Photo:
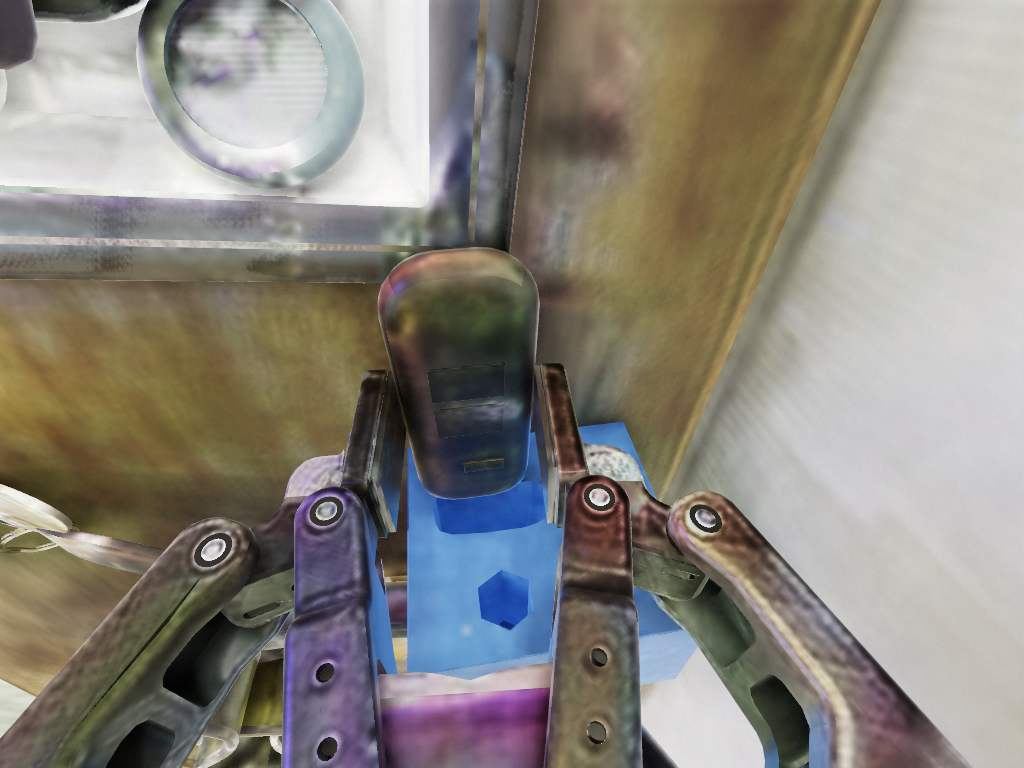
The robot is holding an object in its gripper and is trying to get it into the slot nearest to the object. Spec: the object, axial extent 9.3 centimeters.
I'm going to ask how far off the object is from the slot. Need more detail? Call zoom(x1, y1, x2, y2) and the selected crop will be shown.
zoom(240, 110, 770, 640)
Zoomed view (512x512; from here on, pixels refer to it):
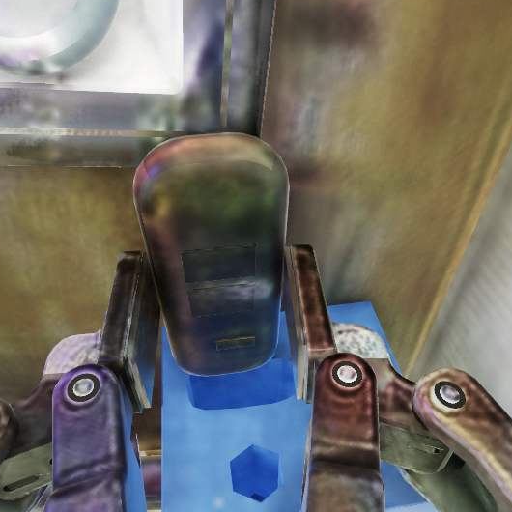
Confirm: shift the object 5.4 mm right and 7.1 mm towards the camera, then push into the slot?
Not yet. Swing the object's tail end 6 degrees away from the camera, pivoting on its leading end. Then make that move, and slide it straight in.
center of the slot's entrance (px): (243, 384)
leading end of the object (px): (227, 363)
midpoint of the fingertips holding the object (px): (219, 270)
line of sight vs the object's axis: 29 degrees
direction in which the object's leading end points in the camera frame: [-0.01, 0.66, 0.75]
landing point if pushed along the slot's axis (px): (227, 368)
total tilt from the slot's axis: 6 degrees
